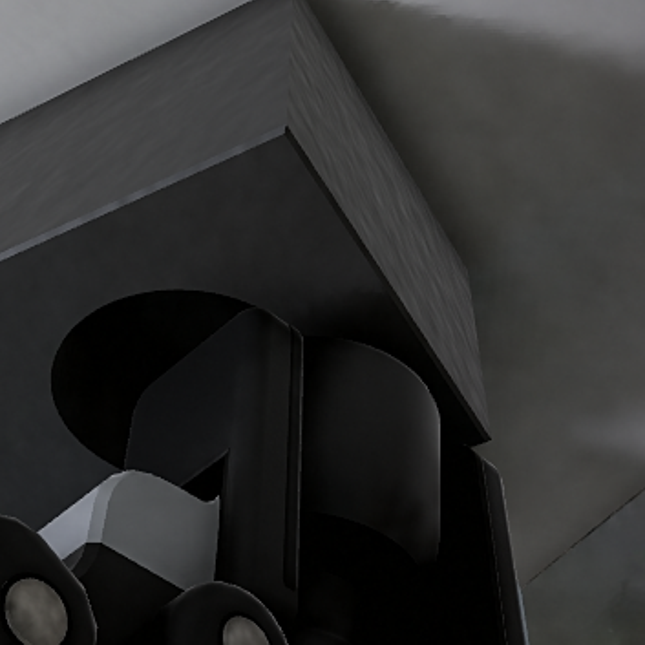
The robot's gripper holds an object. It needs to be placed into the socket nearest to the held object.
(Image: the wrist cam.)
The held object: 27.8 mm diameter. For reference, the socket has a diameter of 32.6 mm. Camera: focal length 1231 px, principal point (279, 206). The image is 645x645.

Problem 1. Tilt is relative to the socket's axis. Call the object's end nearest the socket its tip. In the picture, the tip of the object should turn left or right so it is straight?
left
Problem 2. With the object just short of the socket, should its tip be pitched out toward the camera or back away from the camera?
Back away from the camera
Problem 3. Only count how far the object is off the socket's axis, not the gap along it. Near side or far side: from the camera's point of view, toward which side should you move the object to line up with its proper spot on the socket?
Far side
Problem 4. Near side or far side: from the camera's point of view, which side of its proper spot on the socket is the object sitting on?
Near side
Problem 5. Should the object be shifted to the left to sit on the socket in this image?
Yes
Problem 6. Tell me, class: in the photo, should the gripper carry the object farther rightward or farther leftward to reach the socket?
It should carry it farther leftward.
